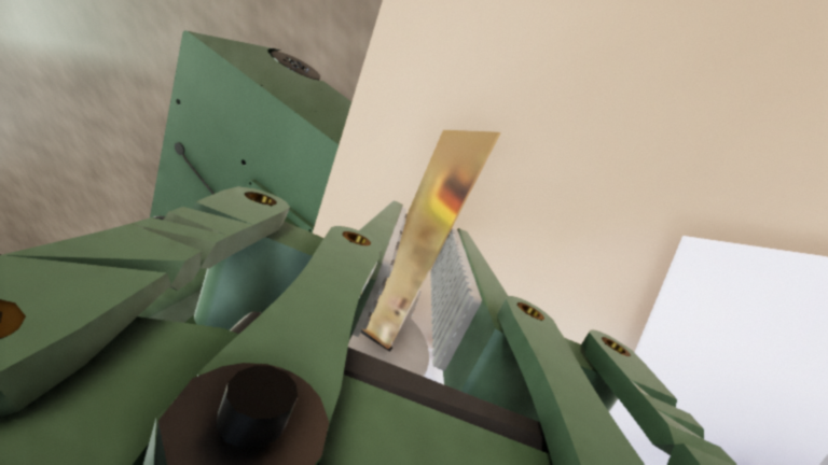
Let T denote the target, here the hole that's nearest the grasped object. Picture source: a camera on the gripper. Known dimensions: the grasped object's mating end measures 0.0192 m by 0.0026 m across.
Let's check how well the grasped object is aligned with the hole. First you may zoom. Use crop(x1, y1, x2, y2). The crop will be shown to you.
crop(300, 220, 490, 410)
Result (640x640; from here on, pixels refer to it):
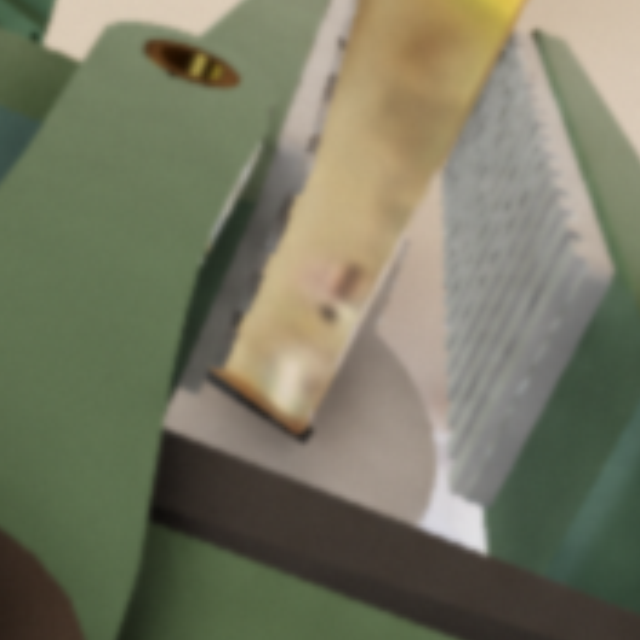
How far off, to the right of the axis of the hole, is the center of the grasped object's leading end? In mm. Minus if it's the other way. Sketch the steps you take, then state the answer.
Leading end at (251, 396), hole at (251, 400)
Gap along the axis ≈ 0.7 mm
Pushed straight in, it lands at (250, 399)
Its miss has a component of 2.0 px to the left
Scale that way ≈ 6.83 px/mm
Offset = 2.0 / 6.83 = 0.3 mm
Answer: -0.3
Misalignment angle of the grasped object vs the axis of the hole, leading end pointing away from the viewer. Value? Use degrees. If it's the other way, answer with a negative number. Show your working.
Leading end at (251, 396)
50 mm back along its center line: (382, 114)
If it were straight, that would be at (381, 134)
The difference has a component of 20.1 px away from the viewer
At about 3.98 px/mm, that's 20.1 / 3.98 = 5.1 mm
Its rear end leans asin(5.1 / 50) = 6° that way, so its leading end points toward the viewer
Answer: -6
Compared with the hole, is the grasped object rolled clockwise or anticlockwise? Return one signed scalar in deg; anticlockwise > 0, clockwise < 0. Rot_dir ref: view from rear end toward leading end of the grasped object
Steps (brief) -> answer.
Across its leading end, its midline runs from (204, 357) to (300, 436)
Matched to the hole, that would run from (197, 363) to (306, 429)
So it's rolled about 11° clockwise
Answer: -11
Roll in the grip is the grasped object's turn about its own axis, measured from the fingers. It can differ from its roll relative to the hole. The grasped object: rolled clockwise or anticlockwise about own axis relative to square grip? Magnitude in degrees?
26° clockwise
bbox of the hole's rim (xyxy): [189, 357, 314, 444]
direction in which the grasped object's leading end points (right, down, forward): [-0.38, 0.85, 0.36]
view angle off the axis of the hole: 45°
